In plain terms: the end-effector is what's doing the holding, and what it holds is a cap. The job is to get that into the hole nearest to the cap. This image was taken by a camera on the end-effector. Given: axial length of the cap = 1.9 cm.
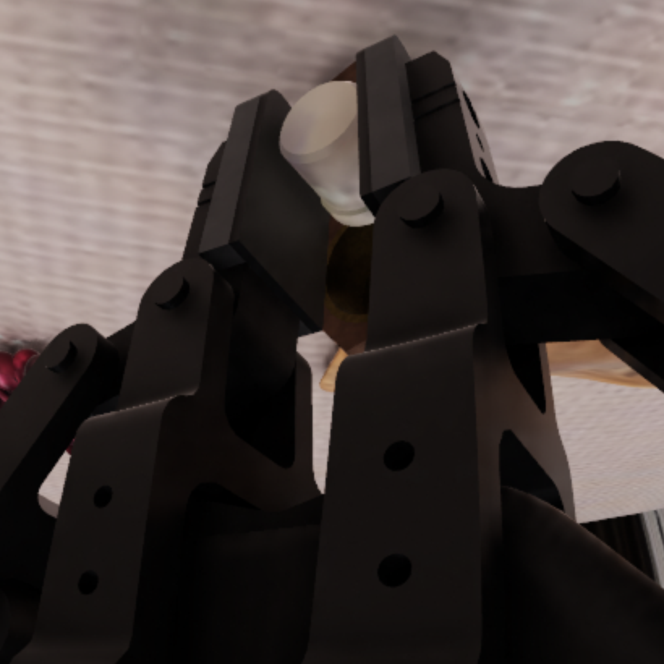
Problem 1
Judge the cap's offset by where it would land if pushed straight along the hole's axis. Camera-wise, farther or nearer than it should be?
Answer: Nearer
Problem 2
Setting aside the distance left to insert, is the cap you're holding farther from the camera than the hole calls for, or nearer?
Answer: Nearer
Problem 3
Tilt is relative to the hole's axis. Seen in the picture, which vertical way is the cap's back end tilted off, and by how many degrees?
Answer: Up, 10°
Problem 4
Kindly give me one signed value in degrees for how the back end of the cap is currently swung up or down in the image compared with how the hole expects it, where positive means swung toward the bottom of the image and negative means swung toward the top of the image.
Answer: -10°
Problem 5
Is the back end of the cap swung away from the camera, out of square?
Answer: No
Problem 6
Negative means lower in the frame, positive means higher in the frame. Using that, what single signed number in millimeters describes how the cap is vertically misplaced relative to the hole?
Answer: +11.1 mm
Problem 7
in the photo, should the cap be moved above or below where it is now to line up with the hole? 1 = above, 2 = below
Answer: 2
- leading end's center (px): (371, 184)
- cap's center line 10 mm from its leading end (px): (344, 149)
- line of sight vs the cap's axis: 47°
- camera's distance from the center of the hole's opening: 12.7 cm
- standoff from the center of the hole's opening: 11.7 mm
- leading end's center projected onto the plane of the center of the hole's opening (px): (411, 215)
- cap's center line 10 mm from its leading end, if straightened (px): (333, 154)
